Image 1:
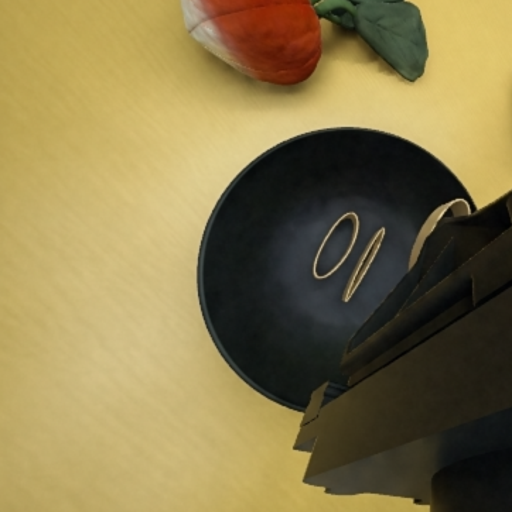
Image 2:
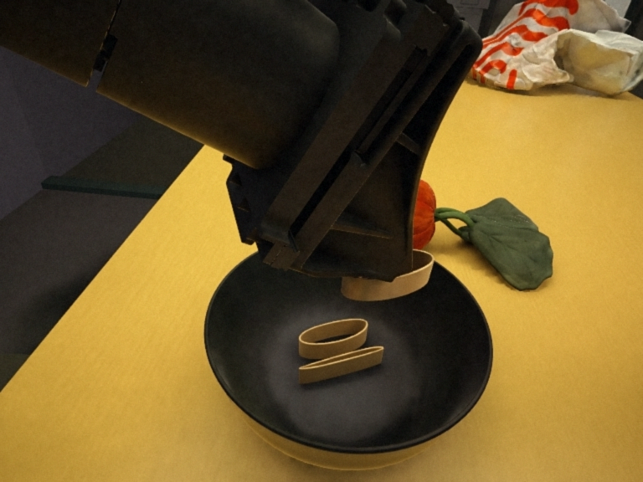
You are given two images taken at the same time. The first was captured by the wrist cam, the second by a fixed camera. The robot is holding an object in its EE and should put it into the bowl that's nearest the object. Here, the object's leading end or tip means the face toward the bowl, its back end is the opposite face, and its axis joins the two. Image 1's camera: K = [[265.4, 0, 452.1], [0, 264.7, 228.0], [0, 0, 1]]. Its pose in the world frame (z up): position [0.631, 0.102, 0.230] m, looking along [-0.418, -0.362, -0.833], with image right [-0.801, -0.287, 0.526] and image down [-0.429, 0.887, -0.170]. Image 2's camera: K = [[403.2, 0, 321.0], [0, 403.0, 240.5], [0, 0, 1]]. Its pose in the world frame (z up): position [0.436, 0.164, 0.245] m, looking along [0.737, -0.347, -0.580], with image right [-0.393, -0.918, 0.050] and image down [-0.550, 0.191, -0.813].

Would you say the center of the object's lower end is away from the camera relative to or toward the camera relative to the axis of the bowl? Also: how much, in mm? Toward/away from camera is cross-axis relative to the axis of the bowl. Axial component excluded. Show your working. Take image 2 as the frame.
Image 2: leading end at (385, 284), bowl at (348, 310)
Image 1: leading end at (433, 243), bowl at (384, 258)
Let g be the gap along the axis, d the offset away from image 2's camera, and s the offset to the right in image 2
s ≈ 18.8 mm
In image 2 it looks 16.8 mm out along the axis: 0.71 g + 0.7 d - 0.04 s = 16.8
In image 1 it looks -1.7 mm across the axis (down is positive): -0.94 d - 0.34 s = -1.7
Solving: g = 29.6 mm, d = -5.0 mm
Answer: Toward, 5.0 mm

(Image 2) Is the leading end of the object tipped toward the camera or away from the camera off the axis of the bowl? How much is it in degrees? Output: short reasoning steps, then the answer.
Leading end at (385, 284)
10 mm back along its center line: (388, 271)
If it were straight, that would be at (388, 271)
The difference has a component of 0.3 px toward the camera
At about 1.16 px/mm, that's 0.3 / 1.16 = 0.3 mm
Its back end leans asin(0.3 / 10) = 2° that way, so its leading end points away from the camera
Answer: Away, 2°
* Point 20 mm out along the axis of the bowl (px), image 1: (395, 256)
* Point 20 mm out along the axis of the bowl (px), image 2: (351, 286)
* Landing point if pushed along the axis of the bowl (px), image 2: (378, 322)
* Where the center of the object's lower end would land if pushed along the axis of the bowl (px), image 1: (412, 249)

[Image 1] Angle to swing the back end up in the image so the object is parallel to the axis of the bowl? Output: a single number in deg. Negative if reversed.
1
